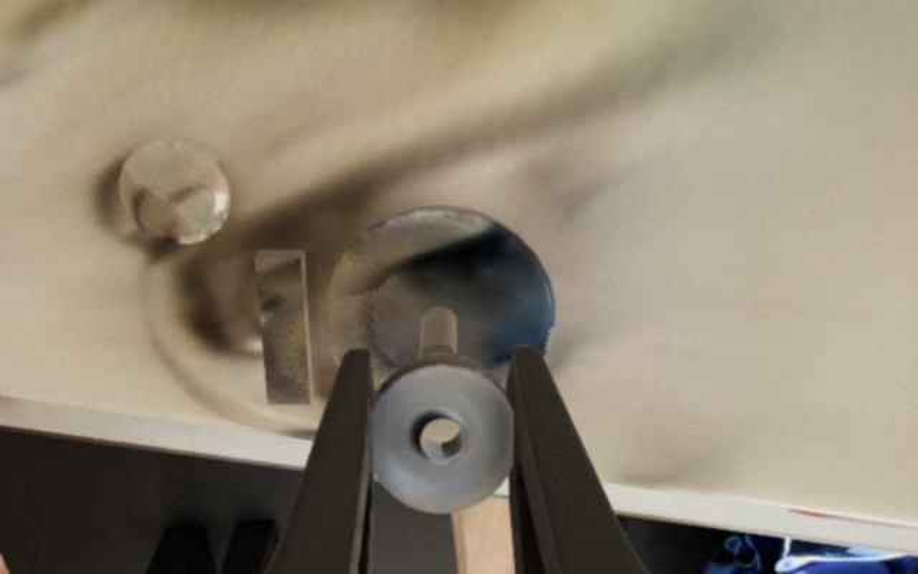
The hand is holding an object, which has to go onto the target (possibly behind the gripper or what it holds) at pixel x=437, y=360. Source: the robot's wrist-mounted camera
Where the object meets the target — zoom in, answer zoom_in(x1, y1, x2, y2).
zoom_in(290, 280, 530, 520)
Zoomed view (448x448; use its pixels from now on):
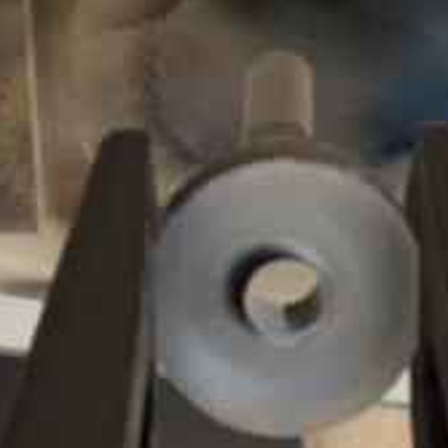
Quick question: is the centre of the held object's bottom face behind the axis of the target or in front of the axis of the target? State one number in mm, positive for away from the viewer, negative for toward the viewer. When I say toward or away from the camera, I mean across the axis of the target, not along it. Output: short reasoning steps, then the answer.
Leading end at (282, 267), target at (277, 150)
Gap along the axis ≈ 4.3 mm
Pushed straight on, it lands at (282, 236)
Its miss has a component of 85.6 px away from the viewer
Scale that way ≈ 10.66 px/mm
Offset = 85.6 / 10.66 = 8.0 mm
Answer: +8.0
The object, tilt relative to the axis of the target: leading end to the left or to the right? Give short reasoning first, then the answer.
Leading end at (282, 267)
10 mm back along its center line: (287, 306)
If it were straight, that would be at (280, 345)
The difference has a component of 5.5 px to the right
At about 13.75 px/mm, that's 5.5 / 13.75 = 0.4 mm
Its rear end leans asin(0.4 / 10) = 2° that way, so its leading end points to the left
Answer: Left
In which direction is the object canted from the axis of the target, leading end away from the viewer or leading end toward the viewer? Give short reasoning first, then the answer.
Leading end at (282, 267)
10 mm back along its center line: (287, 306)
If it were straight, that would be at (280, 345)
The difference has a component of 35.2 px toward the viewer
At about 11.25 px/mm, that's 35.2 / 11.25 = 3.1 mm
Its rear end leans asin(3.1 / 10) = 18° that way, so its leading end points away from the viewer
Answer: Away
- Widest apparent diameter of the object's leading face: 266 px
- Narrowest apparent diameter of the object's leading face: 255 px
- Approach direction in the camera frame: [-0.01, -0.43, 0.90]
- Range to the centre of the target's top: 12.6 cm
